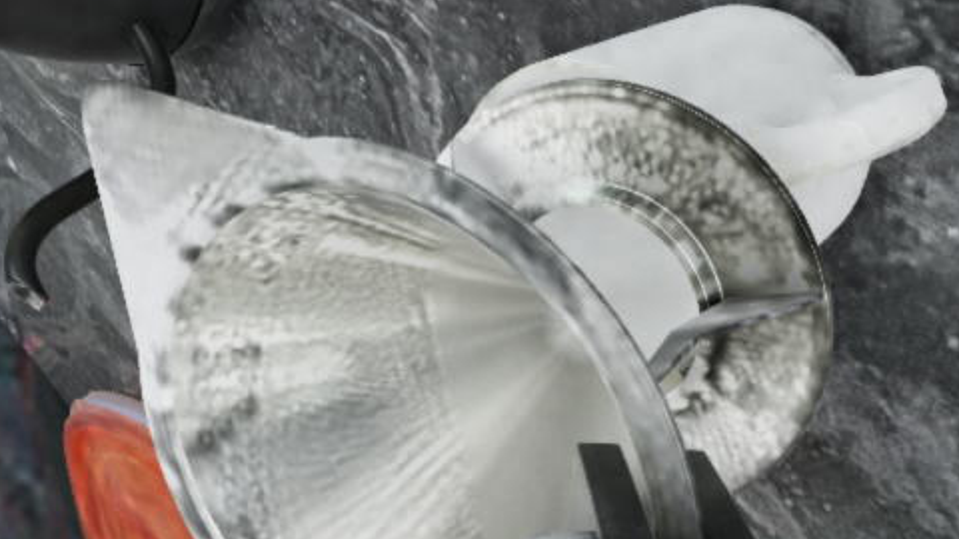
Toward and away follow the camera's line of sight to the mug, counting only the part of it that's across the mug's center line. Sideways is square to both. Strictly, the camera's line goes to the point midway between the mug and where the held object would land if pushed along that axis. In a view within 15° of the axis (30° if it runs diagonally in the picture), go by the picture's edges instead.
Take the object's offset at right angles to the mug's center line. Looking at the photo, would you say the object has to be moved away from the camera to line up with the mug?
Yes

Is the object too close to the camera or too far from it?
Too close

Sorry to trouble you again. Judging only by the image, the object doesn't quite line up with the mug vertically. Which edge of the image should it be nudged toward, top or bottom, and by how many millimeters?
Top, 16.9 mm

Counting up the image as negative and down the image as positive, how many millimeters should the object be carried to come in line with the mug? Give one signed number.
-16.9 mm

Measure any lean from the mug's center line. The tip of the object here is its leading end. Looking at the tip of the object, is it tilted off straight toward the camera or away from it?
Away

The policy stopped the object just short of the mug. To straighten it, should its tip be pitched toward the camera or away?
Its tip should be pitched toward the camera.

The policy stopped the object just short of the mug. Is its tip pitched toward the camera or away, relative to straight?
Its tip is pitched away from the camera.
